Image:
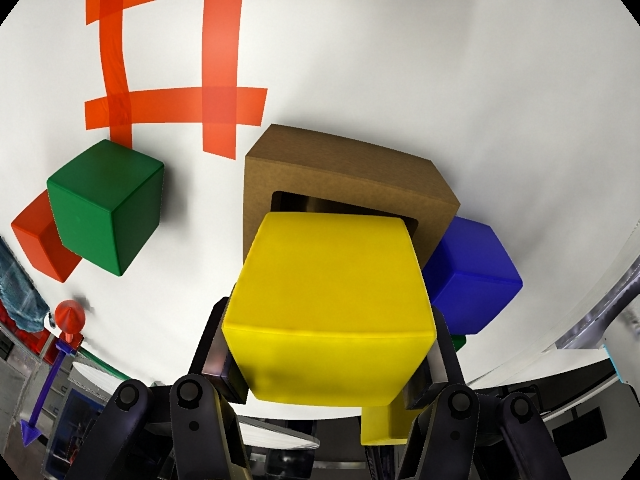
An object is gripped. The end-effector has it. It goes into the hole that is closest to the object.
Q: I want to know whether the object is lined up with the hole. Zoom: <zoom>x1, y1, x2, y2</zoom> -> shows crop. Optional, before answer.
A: <zoom>170, 90, 480, 400</zoom>
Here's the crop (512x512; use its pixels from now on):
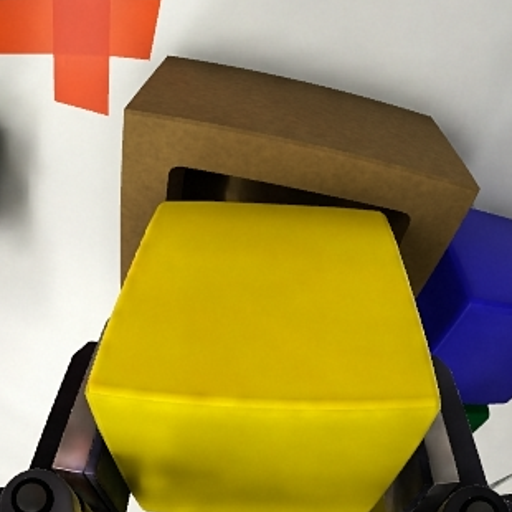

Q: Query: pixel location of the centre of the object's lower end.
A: (267, 288)

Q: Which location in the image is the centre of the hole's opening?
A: (269, 279)

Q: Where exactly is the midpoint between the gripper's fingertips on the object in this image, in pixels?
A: (263, 341)

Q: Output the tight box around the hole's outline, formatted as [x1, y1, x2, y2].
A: [155, 163, 416, 356]

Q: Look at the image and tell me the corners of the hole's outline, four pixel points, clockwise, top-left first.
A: (169, 163), (416, 215), (337, 356), (155, 326)

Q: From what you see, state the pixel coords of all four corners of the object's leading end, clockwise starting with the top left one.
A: (157, 196), (388, 207), (349, 355), (175, 348)

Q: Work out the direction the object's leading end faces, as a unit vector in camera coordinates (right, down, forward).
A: [0.04, -0.60, 0.80]

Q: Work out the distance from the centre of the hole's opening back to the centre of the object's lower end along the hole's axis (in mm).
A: 2.7 mm

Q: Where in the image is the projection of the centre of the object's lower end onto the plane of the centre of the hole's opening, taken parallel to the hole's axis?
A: (268, 280)

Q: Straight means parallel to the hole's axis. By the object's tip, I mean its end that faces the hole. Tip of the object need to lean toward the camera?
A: Yes

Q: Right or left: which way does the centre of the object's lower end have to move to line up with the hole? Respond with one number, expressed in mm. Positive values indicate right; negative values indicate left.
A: 0.4

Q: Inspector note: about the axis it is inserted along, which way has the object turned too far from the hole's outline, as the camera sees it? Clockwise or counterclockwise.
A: counterclockwise

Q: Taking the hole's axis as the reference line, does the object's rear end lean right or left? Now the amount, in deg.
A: Right, 1 degree

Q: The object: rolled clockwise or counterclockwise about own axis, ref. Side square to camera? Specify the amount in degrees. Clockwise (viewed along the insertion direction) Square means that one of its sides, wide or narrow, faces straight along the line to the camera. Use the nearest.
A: Clockwise, 3 degrees

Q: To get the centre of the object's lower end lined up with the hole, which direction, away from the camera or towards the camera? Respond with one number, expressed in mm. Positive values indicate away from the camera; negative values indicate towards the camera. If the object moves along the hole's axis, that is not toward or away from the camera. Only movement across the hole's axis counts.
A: -0.6
